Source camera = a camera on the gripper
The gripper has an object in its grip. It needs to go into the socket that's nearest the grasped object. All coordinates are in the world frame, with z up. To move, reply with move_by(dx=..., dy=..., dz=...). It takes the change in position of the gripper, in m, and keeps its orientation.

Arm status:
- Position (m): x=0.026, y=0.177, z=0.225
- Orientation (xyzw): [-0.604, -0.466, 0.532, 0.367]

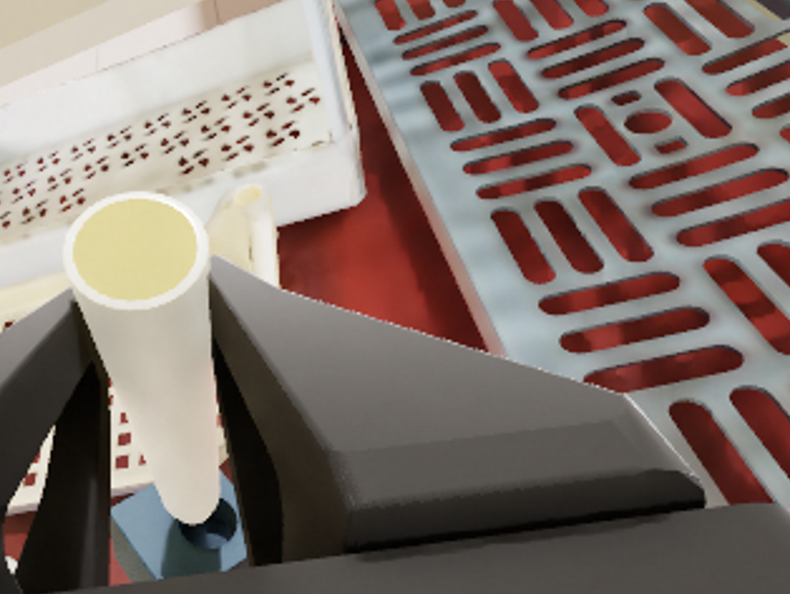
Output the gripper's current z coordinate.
0.225 m
